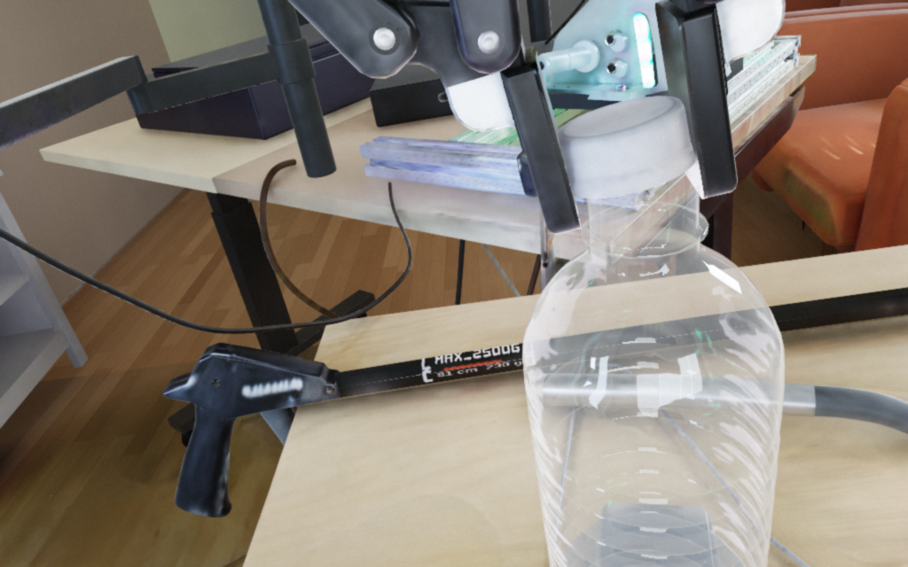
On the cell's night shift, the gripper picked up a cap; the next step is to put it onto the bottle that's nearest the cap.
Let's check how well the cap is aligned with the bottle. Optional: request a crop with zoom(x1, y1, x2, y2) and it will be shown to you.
zoom(480, 60, 720, 300)
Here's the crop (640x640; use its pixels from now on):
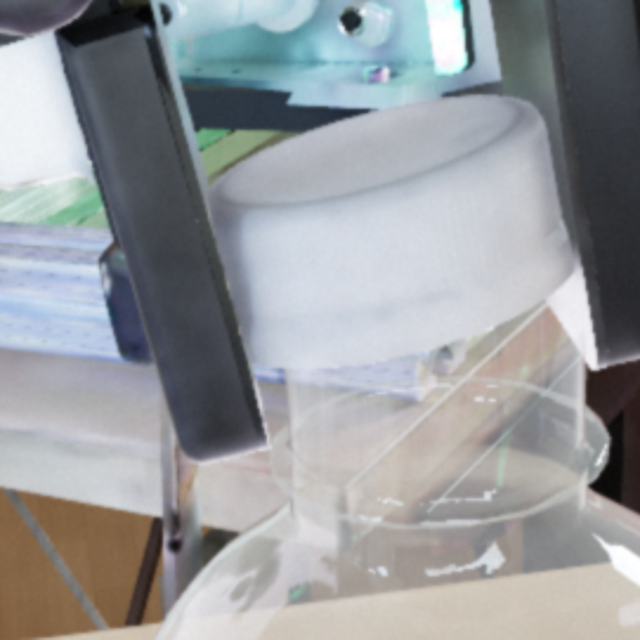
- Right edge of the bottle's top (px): [610, 423]
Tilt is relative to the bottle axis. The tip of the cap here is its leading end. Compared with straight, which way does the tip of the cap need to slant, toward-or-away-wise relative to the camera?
Away from the camera
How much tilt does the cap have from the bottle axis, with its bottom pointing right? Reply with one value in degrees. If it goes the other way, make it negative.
+9.2
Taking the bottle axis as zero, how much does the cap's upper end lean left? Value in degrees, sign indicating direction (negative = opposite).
+9.2
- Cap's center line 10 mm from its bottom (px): [368, 177]
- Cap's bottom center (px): [394, 296]
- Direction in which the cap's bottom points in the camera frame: [0.31, 0.86, 0.40]
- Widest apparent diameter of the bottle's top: 342 px
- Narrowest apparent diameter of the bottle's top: 139 px
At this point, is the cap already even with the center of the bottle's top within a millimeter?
No
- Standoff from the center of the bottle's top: 12.4 mm
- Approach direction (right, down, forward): [0.16, 0.87, 0.47]
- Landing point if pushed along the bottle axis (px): [399, 436]
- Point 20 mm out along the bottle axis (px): [426, 201]
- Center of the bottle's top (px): [433, 433]
